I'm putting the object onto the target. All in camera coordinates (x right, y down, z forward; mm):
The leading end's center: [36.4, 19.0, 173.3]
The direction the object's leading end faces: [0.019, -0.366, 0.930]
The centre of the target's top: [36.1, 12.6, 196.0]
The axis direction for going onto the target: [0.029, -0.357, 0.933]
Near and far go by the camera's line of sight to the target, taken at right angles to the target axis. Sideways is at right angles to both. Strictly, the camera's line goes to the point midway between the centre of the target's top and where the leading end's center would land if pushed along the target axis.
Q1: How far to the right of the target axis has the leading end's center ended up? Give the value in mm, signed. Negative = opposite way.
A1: 1.7
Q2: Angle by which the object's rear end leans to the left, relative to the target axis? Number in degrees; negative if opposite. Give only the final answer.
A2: 0
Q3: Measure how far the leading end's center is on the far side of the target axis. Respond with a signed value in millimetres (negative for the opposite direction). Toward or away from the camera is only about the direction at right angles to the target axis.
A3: -1.7
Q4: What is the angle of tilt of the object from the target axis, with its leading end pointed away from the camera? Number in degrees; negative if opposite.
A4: -1
